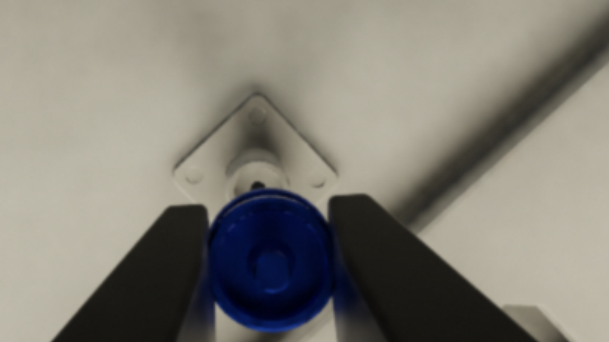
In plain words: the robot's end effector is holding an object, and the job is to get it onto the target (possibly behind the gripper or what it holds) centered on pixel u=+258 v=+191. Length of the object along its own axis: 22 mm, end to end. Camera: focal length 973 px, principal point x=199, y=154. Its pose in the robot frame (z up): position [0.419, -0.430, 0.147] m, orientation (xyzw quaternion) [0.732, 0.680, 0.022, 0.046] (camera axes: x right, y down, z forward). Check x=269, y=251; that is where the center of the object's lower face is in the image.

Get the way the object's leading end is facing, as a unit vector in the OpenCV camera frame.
[0.06, 0.01, 1.00]
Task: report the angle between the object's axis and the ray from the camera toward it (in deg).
5°
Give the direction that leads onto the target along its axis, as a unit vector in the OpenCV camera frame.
[0.03, -0.10, 0.99]
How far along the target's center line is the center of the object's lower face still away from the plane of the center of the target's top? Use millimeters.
Unclear when looking along the axis: about 4 to 17 mm. A look from the side would settle it.
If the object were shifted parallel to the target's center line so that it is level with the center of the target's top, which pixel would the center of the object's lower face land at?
x=265, y=230
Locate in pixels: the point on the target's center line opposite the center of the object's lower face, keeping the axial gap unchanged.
x=262, y=207
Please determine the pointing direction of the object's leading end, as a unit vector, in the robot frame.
[0.11, 0.02, -0.99]
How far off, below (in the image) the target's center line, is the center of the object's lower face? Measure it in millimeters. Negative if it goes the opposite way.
5
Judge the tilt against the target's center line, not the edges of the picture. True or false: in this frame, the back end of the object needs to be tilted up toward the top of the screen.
False
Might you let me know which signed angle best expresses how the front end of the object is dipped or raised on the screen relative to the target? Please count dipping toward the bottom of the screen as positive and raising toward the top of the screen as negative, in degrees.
+6°
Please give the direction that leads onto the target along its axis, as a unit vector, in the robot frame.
[0.00, 0.00, -1.00]
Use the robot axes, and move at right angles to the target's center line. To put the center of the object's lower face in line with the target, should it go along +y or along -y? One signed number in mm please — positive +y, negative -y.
0
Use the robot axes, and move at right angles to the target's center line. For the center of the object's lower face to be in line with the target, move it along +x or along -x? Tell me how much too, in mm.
-x, 5 mm
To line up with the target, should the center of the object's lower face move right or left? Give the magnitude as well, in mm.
left, 1 mm
